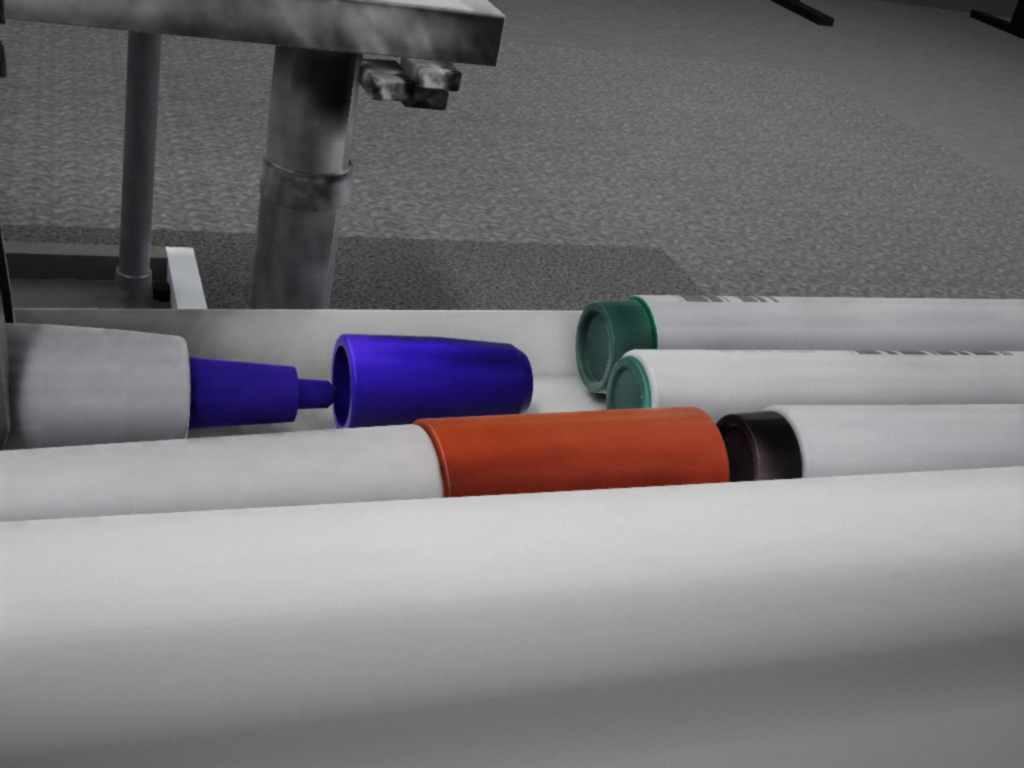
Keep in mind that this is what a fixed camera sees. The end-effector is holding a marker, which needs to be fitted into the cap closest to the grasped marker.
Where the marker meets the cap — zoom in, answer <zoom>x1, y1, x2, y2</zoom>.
<zoom>140, 250, 440, 550</zoom>
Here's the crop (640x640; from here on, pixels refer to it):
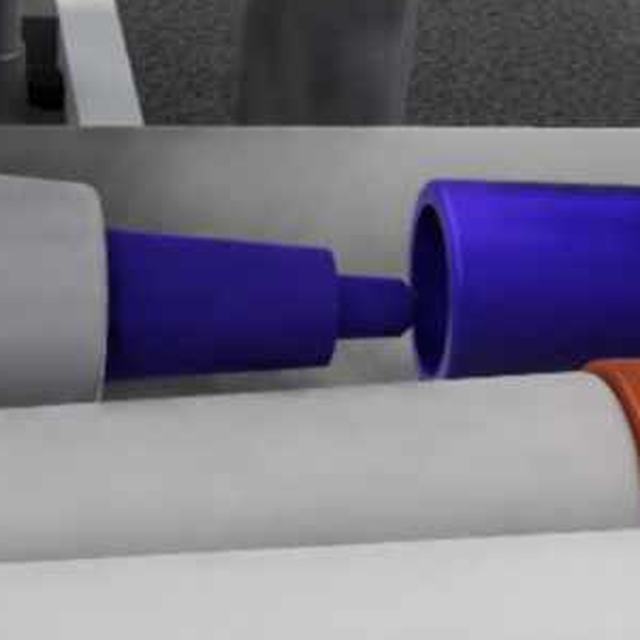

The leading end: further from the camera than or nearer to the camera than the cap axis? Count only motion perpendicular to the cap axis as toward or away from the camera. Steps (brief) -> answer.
Leading end at [429, 307], cap at [429, 290]
Gap along the axis ≈ 0.5 mm
Pushed straight in, it lands at [436, 307]
Its miss has a component of 6.6 px nearer to the camera
Scale that way ≈ 3.26 px/mm
Offset = 6.6 / 3.26 = 2.0 mm
=> Nearer

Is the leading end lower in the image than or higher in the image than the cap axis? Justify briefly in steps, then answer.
Leading end at [429, 307], cap at [429, 290]
Gap along the axis ≈ 0.5 mm
Pushed straight in, it lands at [436, 307]
Its miss has a component of 17.0 px toward the bottom of the picture
Scale that way ≈ 14.71 px/mm
Offset = 17.0 / 14.71 = 1.2 mm
=> Lower

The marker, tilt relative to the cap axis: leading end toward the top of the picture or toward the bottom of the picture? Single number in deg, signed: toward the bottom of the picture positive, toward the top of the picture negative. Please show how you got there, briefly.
Leading end at [429, 307]
20 mm back along its center line: [125, 305]
If it were straight, that would be at [124, 313]
The difference has a component of 8.8 px toward the top of the picture
At about 15.47 px/mm, that's 8.8 / 15.47 = 0.6 mm
Its back end leans asin(0.6 / 20) = 2° that way, so its leading end points toward the bottom of the picture
=> +2
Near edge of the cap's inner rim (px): [448, 290]
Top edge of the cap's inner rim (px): [427, 203]
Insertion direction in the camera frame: [0.93, -0.02, 0.35]
